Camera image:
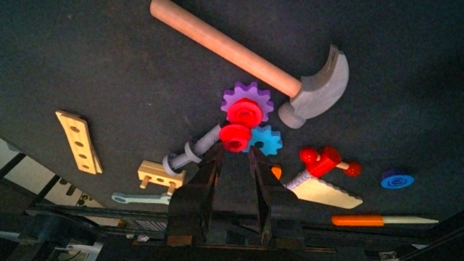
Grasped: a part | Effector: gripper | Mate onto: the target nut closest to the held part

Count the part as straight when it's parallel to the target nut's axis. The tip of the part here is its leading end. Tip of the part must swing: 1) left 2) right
2
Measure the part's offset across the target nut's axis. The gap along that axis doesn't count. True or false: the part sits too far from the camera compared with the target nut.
True
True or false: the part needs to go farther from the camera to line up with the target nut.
False
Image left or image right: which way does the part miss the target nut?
Image left
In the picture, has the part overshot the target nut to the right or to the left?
It has overshot to the left.
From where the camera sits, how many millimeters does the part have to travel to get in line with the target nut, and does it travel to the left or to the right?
7.0 mm, to the right
